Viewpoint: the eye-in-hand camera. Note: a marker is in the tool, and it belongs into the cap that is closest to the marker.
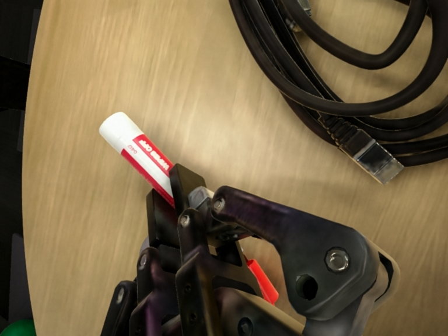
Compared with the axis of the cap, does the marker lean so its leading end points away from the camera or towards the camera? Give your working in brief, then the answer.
If it were straight, the marker would be seen about 79° from end-on
It's seen about 71° from end-on
Its back end leans 79 - 71 = 8° towards the camera, so its leading end points away from the camera
So: Away

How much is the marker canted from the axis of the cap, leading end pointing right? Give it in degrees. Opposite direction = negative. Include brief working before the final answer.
Leading end at [246, 262]
50 mm back along its center line: [187, 200]
If it were straight, that would be at [204, 188]
The difference has a component of 20.2 px left
At about 1.69 px/mm, that's 20.2 / 1.69 = 12.0 mm
Its back end leans asin(12.0 / 50) = 14° that way, so its leading end points right
So: 14

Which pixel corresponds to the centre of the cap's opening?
[243, 266]

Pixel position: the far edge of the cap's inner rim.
[242, 264]

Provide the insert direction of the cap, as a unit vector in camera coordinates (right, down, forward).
[0.51, 0.85, -0.14]

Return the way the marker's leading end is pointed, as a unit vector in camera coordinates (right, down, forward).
[0.70, 0.72, 0.03]

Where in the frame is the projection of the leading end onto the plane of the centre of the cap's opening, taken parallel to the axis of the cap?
[247, 263]

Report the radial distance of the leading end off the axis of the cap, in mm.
3.4
